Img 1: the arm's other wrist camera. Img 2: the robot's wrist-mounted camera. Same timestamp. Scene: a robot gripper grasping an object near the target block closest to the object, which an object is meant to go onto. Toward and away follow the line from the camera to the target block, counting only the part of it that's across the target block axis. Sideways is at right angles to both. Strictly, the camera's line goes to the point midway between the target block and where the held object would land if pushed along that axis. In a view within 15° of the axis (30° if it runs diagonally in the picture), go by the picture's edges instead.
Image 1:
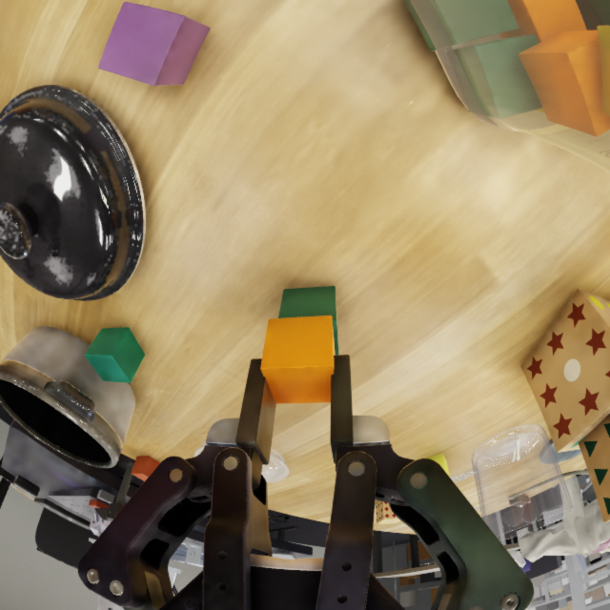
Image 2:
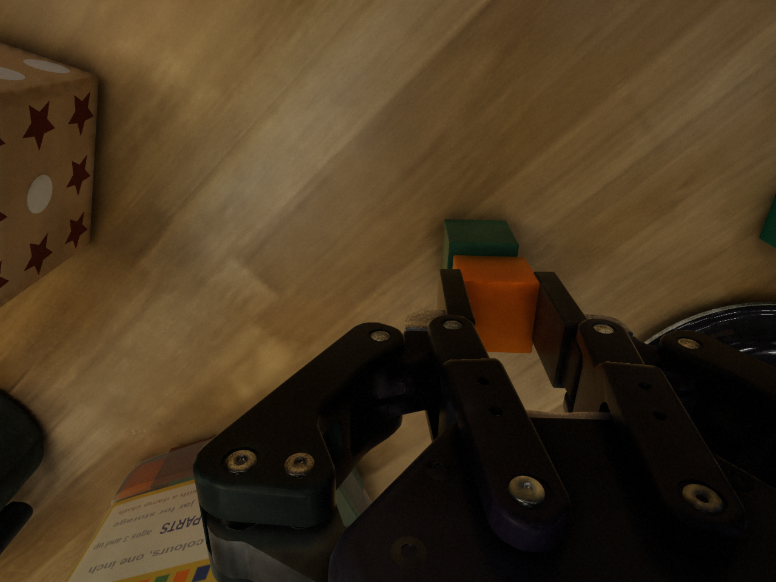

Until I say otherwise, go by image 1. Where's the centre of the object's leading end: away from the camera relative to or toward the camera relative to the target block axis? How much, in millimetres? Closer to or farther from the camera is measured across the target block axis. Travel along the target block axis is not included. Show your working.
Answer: Image 1: leading end at (303, 337), target block at (309, 342)
Image 2: leading end at (485, 288), target block at (480, 274)
Let g be the gap along the axis, d the offset away from image 1's camera, and s the offset to the right in image 1
s ≈ -2.9 mm
In image 1 it looks -2.1 mm out along the axis: 0.71 g + 0.71 d + 0.01 s = -2.1
In image 2 it looks 5.4 mm out along the axis: 0.46 g - 0.76 d - 0.45 s = 5.4
Solving: g = 1.5 mm, d = -4.5 mm
=> 4.5 mm toward

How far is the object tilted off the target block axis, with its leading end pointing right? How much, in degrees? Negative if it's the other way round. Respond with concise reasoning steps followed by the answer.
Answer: Leading end at (303, 337)
20 mm back along its center line: (301, 375)
If it were straight, that would be at (300, 373)
The difference has a component of 1.0 px right
At about 2.55 px/mm, that's 1.0 / 2.55 = 0.4 mm
Its rear end leans asin(0.4 / 20) = 1° that way, so its leading end points left
=> -1

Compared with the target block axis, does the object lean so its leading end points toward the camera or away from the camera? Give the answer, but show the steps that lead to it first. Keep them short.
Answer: If it were straight, the object would be seen about 44° from end-on
It's seen about 49° from end-on
Its rear end leans 49 - 44 = 5° away from the camera, so its leading end points toward the camera
=> Toward

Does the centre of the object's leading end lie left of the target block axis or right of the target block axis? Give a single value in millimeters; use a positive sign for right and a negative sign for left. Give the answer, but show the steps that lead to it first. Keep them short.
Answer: Leading end at (303, 337), target block at (309, 342)
Gap along the axis ≈ 1.5 mm
Pushed straight on, it lands at (303, 335)
Its miss has a component of 6.5 px left
Scale that way ≈ 2.26 px/mm
Offset = 6.5 / 2.26 = 2.9 mm
=> -2.9
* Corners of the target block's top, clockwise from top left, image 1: (276, 322), (336, 319), (339, 360), (285, 362)
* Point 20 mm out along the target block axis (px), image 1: (307, 377)
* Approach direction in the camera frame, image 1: [0.05, -0.62, 0.78]
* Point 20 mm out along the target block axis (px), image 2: (489, 300)
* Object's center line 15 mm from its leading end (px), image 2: (492, 305)
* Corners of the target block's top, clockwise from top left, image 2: (449, 242), (520, 244), (510, 305), (444, 303)
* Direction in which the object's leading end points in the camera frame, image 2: [0.03, -0.40, 0.92]
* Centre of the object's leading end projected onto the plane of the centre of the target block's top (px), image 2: (485, 286)
